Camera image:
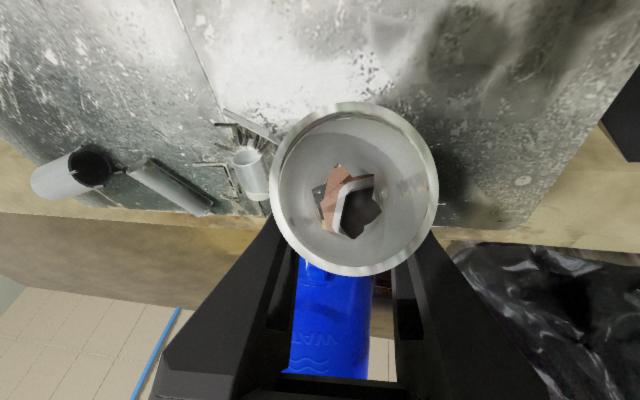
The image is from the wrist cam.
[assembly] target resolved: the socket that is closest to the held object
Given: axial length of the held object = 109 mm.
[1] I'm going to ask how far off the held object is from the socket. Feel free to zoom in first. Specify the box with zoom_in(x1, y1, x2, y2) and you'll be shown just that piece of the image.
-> zoom_in(290, 70, 490, 270)
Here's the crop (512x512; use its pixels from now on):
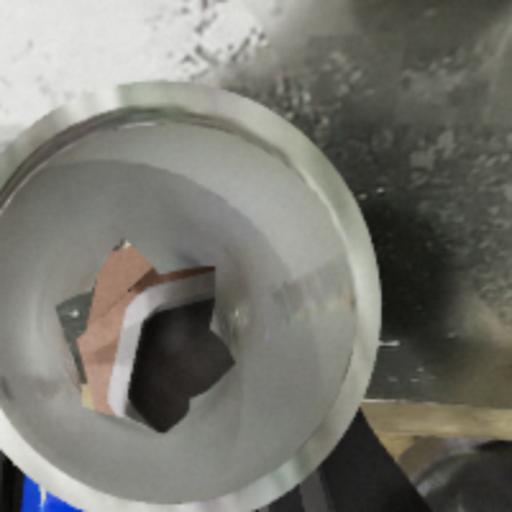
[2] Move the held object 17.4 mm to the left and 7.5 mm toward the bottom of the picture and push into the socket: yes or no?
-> No. That move goes the wrong way. Swing the held object's rear end 3 degrees toward the top of the picture, pivoting on its leading end. Move the held object 17.4 mm to the right and 7.5 mm toward the bottom of the picture. Then slide it straight in.
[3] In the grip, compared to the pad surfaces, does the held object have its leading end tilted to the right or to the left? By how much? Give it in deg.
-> 1 degree left
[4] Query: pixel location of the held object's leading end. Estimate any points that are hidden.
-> (140, 345)
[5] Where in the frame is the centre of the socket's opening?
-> (211, 377)
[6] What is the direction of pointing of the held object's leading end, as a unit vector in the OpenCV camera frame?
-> [0.08, 0.05, 1.00]
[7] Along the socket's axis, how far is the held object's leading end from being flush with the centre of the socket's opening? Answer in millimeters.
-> Can't tell exactly from nearly end-on: probably 0 to 19 mm. A side view would settle it.
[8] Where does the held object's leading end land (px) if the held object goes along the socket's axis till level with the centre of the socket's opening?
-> (139, 347)
